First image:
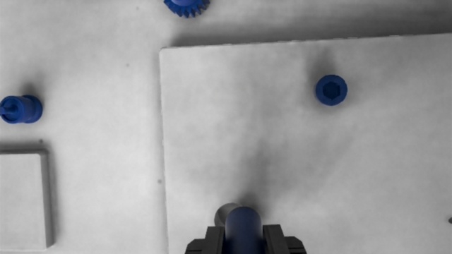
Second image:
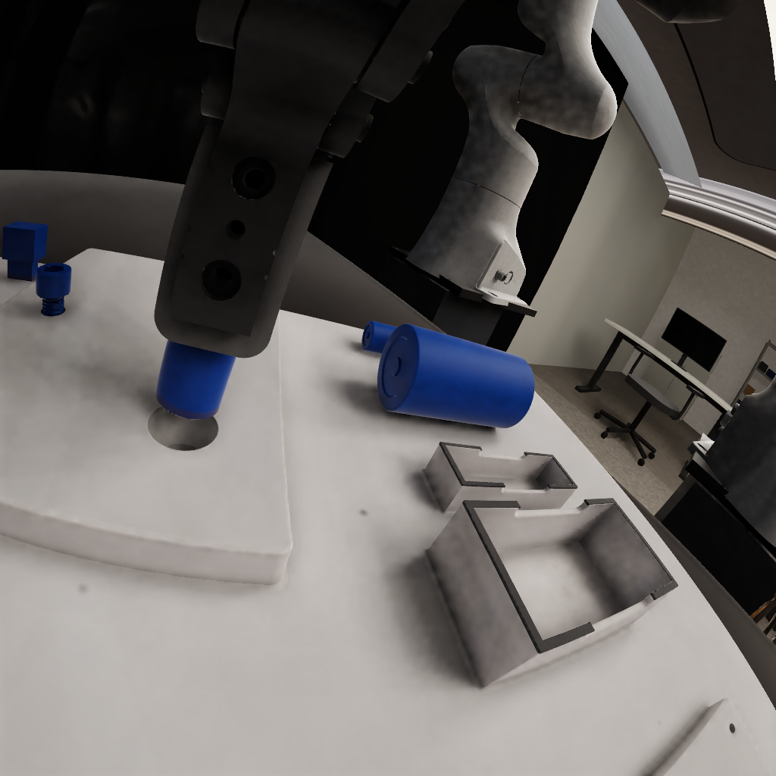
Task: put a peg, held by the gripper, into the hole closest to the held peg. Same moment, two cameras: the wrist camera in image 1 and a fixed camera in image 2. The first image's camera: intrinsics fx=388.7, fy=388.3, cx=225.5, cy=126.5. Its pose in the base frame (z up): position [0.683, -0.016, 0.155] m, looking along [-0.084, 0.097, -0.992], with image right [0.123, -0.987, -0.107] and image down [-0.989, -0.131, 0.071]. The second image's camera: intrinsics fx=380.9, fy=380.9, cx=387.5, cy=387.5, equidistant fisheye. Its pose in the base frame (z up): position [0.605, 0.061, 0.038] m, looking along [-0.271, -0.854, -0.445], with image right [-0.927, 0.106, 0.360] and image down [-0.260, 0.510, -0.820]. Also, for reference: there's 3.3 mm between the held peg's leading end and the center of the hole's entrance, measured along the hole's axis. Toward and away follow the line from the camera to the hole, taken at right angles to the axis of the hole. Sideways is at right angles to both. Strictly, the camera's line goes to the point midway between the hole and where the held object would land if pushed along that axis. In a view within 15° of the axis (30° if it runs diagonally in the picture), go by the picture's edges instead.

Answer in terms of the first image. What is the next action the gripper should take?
Swing the peg's tail end 6 degrees to the left and 7 degrees nearer to the camera, pivoting on its leading end. Move the peg 5.1 mm to the left and 1.6 mm further from the camera. Then push it straight in.
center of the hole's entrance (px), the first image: (232, 220)
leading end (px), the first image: (243, 222)
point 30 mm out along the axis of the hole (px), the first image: (225, 244)
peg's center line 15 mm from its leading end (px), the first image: (244, 238)
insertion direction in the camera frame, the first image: [0.11, -0.07, 0.99]
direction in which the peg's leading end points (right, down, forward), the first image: [0.02, -0.21, 0.98]
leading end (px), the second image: (187, 399)
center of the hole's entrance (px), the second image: (182, 424)
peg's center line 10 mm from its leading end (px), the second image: (197, 363)
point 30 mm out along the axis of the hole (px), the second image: (197, 302)
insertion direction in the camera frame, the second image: [-0.36, 0.82, 0.44]
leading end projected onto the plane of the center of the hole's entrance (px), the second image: (186, 410)
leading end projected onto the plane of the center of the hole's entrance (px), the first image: (243, 220)
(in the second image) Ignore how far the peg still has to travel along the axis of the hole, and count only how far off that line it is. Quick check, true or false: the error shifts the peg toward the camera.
False
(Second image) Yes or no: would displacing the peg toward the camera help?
Yes
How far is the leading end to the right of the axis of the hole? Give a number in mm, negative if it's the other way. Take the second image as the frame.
0.5
